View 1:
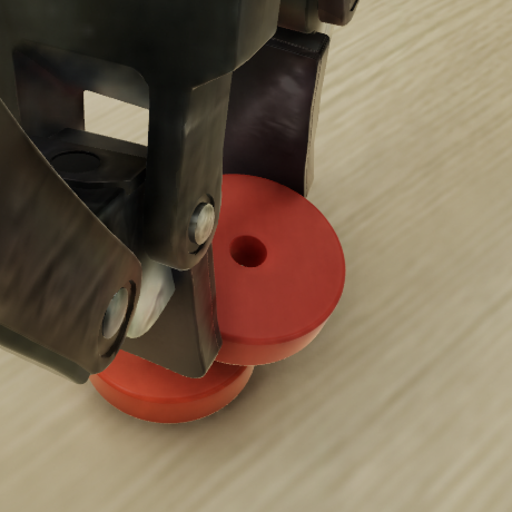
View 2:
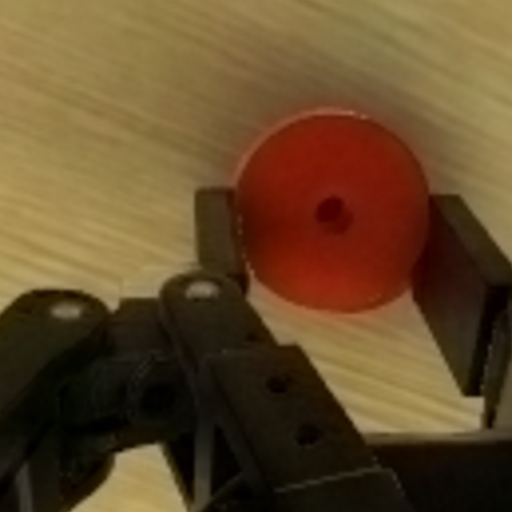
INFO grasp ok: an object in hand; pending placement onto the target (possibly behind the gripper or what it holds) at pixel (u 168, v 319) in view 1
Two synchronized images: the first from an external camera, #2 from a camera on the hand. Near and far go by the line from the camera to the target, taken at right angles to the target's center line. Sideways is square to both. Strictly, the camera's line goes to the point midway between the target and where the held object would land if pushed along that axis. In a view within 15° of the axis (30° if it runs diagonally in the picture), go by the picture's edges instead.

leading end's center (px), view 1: (236, 279)
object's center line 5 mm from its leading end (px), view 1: (242, 265)
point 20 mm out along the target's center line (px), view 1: (168, 255)
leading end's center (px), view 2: (325, 204)
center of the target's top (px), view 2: (353, 236)
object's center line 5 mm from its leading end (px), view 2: (330, 210)
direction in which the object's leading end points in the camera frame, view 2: [-0.02, -0.25, 0.97]
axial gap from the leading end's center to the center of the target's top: 10.3 mm
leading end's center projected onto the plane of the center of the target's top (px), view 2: (319, 186)
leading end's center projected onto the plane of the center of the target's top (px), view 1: (233, 310)

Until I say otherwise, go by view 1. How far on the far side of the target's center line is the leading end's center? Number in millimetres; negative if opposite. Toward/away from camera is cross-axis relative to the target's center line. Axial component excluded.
+3.0

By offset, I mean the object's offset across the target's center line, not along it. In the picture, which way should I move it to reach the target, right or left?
left

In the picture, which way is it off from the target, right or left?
right

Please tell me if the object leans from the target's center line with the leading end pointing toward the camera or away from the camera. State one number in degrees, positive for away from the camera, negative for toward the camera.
+6
